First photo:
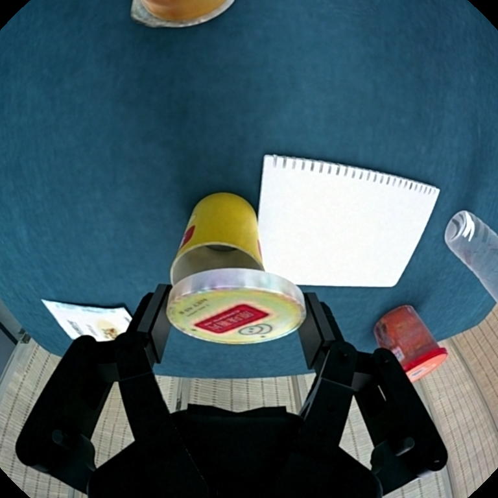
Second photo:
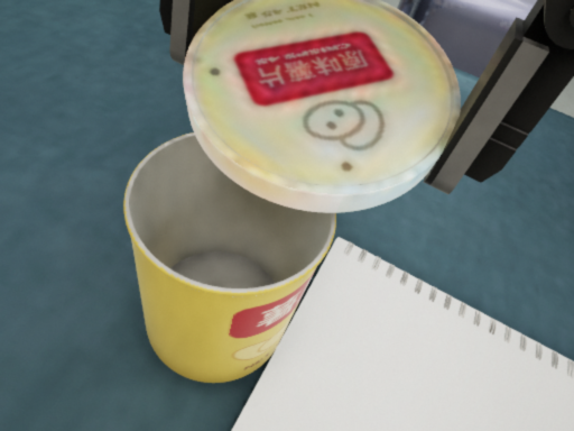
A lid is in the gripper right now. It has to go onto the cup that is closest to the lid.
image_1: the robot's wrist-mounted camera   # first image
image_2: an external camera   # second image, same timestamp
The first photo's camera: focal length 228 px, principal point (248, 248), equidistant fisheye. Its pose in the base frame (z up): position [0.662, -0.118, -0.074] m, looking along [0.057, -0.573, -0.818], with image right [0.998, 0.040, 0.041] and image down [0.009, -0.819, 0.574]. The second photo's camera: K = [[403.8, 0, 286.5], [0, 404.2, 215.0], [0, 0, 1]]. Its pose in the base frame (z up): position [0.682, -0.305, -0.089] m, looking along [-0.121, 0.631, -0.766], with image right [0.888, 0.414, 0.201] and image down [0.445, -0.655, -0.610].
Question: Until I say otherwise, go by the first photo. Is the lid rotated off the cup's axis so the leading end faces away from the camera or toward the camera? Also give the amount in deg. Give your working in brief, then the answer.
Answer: If it were straight, the lid would be seen about 50° from end-on
It's seen about 63° from end-on
Its back end leans 63 - 50 = 13° away from the camera, so its leading end points toward the camera
Answer: toward, 13°
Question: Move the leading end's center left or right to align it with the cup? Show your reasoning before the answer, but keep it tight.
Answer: Leading end at (236, 307), cup at (217, 283)
Gap along the axis ≈ 35.8 mm
Pushed straight on, it lands at (236, 265)
Its miss has a component of 17.5 px right
Scale that way ≈ 1.5 px/mm
Offset = 17.5 / 1.5 = 11.7 mm
Answer: left
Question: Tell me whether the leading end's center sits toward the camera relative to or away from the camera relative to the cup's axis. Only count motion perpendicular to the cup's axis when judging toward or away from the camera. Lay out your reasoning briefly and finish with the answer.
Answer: The first photo: leading end at (236, 307), cup at (217, 283)
The second photo: leading end at (319, 97), cup at (236, 198)
Let g be the gap along the axis, d the offset away from the first photo's camera, and s the offset to the right in the first photo
s ≈ 11.7 mm
In the first photo it looks 12.1 mm out along the axis: 0.69 g + 0.72 d - 0.04 s = 12.1
In the second photo it looks 31.0 mm out along the axis: 0.65 g - 0.68 d - 0.33 s = 31.0
Solving: g = 35.9 mm, d = -16.9 mm
Answer: toward
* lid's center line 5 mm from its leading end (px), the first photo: (236, 316)
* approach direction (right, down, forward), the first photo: [-0.04, -0.57, 0.82]
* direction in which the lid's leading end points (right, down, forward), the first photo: [-0.02, -0.75, 0.66]
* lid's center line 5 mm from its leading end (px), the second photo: (322, 84)
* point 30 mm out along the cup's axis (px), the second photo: (248, 125)
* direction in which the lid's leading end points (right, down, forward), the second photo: [-0.09, 0.44, 0.89]
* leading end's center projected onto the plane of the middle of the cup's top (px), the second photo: (291, 185)
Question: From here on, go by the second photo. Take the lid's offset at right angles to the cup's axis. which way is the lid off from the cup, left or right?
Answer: right
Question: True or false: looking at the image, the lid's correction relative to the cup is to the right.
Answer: False
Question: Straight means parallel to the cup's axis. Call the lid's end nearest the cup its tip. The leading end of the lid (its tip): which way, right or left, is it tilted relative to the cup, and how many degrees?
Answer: Right, 5°
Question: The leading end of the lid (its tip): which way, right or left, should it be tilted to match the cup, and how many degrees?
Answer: Left, 5°
